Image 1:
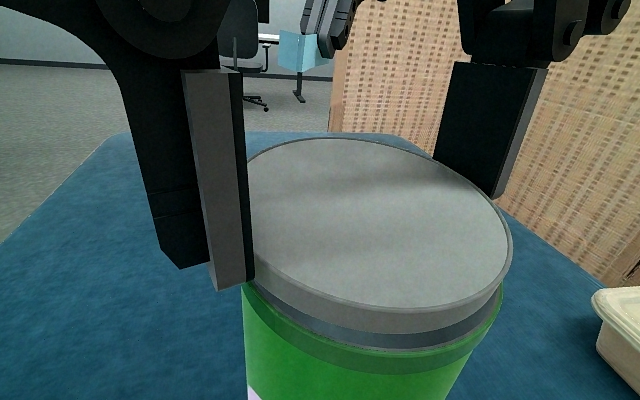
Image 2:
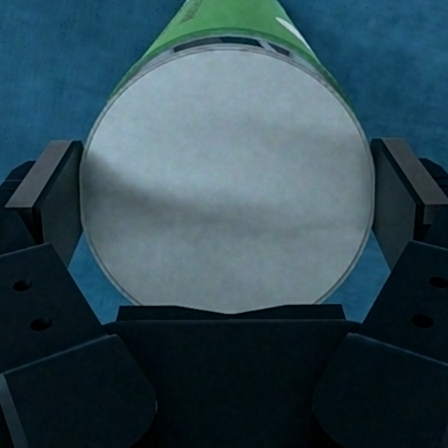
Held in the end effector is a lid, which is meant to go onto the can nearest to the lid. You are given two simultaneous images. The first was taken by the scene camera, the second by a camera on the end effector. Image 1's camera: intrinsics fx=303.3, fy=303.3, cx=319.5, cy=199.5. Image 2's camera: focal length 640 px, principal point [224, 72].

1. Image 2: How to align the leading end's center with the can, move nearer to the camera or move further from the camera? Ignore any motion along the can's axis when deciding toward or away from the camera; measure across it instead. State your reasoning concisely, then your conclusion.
Image 2: leading end at [226, 186], can at [227, 164]
Image 1: leading end at [361, 213], can at [366, 236]
Let g be the gap along the axis, d the offset away from image 2's camera, and s the offset to the right in image 2
s ≈ 0.0 mm
In image 2 it looks 5.2 mm out along the axis: 0.34 g + 0.94 d = 5.2
In image 1 it looks 5.8 mm out along the axis: 0.81 g + 0.44 d - 0.39 s = 5.8
Solving: g = 5.2 mm, d = 3.7 mm
Answer: nearer
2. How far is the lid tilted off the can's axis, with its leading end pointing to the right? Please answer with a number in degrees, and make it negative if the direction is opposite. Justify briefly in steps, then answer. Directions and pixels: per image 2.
Leading end at [226, 186]
10 mm back along its center line: [227, 199]
If it were straight, that would be at [226, 202]
The difference has a component of 0.7 px to the right
At about 4.4 px/mm, that's 0.7 / 4.4 = 0.2 mm
Its rear end leans asin(0.2 / 10) = 1° that way, so its leading end points to the left
Answer: -1
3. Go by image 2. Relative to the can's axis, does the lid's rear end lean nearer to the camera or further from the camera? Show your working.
If it were straight, the lid would be seen about 22° from end-on
It's seen about 17° from end-on
Its rear end leans 22 - 17 = 5° nearer to the camera, so its leading end points further from the camera
Answer: nearer
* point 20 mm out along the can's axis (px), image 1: [380, 168]
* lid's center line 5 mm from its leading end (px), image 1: [365, 198]
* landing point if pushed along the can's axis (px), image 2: [227, 178]
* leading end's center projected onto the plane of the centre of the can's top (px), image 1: [358, 228]
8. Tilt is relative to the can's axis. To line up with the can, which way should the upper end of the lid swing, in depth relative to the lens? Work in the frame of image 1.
Away from the lens
